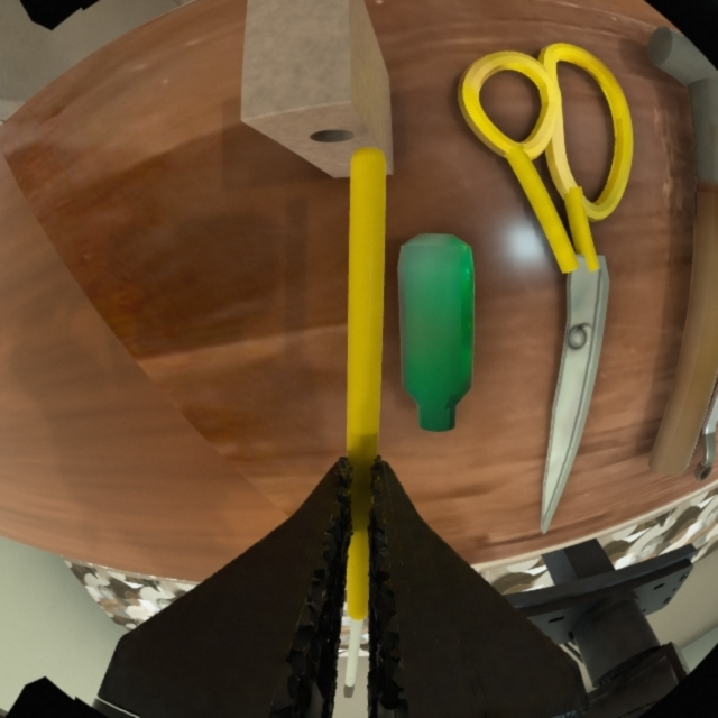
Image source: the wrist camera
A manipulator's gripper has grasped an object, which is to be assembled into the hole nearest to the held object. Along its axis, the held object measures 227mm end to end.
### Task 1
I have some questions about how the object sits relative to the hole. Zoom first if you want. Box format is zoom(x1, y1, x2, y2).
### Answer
zoom(260, 50, 490, 280)
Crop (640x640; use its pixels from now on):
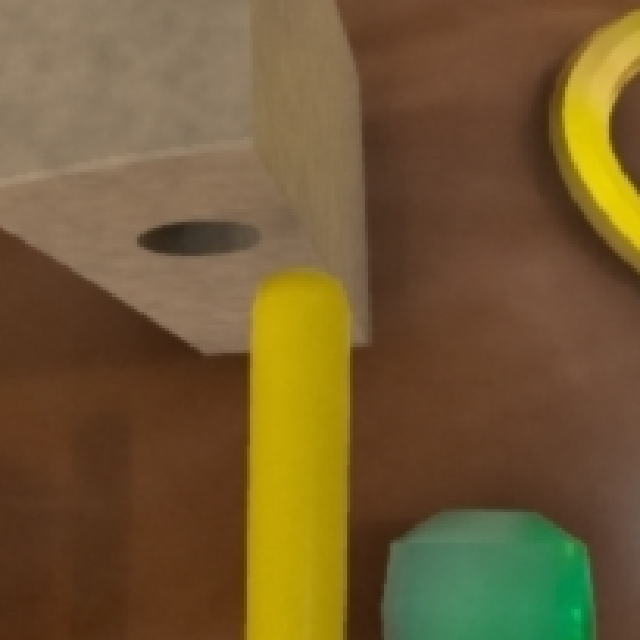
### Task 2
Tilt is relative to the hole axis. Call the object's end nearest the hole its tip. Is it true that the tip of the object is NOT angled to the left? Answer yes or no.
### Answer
yes
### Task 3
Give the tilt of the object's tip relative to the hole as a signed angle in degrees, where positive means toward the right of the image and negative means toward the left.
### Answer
+3°
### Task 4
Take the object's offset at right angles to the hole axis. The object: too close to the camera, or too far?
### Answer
Too close
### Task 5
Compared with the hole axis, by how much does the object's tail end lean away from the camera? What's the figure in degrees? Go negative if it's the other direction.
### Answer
-4
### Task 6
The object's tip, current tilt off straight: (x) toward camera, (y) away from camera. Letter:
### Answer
y
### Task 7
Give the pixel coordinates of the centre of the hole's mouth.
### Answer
[200, 238]
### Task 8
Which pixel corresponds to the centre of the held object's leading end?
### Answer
[301, 276]
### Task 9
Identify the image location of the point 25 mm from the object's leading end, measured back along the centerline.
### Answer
[292, 566]
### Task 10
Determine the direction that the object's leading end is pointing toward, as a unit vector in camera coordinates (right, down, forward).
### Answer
[0.03, -0.97, -0.24]
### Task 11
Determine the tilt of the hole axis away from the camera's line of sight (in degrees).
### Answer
72°
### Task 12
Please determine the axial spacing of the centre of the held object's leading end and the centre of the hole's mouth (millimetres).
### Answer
6 mm
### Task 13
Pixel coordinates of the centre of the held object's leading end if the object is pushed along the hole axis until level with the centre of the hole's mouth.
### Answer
[299, 213]
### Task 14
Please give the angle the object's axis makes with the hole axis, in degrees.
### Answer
5°
